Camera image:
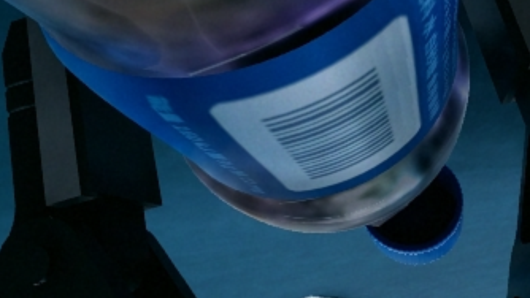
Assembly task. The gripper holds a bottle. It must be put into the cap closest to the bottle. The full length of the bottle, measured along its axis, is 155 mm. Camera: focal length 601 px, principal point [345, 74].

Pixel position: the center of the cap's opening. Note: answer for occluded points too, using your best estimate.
[410, 199]

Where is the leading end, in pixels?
[368, 181]

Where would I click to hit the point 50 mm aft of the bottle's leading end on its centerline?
[327, 97]

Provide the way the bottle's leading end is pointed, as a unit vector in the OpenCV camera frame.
[0.20, 0.50, 0.84]

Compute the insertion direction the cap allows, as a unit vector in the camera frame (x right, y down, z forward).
[0.18, 0.52, 0.83]

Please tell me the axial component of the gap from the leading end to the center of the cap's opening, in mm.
16.8 mm

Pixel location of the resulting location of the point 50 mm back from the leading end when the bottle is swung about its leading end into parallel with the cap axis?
[331, 91]

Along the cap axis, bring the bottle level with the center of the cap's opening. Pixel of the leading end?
[377, 202]

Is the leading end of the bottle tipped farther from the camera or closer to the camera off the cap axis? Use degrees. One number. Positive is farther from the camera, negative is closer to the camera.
1

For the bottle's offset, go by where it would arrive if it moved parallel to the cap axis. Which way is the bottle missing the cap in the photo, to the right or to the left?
It's missing it to the left.

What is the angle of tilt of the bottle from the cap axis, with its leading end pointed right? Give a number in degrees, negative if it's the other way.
1
